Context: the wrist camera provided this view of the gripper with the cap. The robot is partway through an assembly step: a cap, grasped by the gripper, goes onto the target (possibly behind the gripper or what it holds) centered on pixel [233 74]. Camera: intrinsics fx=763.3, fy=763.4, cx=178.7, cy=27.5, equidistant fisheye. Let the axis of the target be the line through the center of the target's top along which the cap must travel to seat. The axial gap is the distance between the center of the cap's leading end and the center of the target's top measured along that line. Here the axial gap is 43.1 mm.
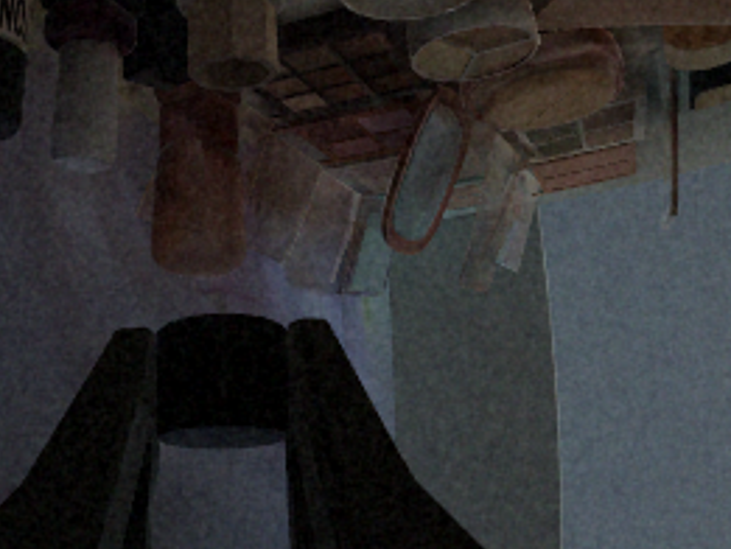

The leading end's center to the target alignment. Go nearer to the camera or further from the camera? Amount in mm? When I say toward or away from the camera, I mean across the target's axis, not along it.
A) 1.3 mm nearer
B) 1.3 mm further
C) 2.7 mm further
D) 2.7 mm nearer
C
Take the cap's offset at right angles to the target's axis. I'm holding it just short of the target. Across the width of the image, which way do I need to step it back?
To the right.
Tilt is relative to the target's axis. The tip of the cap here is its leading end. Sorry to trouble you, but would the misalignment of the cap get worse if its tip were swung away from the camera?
Yes
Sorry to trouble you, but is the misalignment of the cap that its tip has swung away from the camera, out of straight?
Yes
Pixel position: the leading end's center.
(221, 333)
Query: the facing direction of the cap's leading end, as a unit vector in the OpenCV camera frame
[0.01, -0.75, 0.66]
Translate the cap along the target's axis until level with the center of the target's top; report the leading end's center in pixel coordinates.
(218, 68)
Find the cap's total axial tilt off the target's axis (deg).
14°
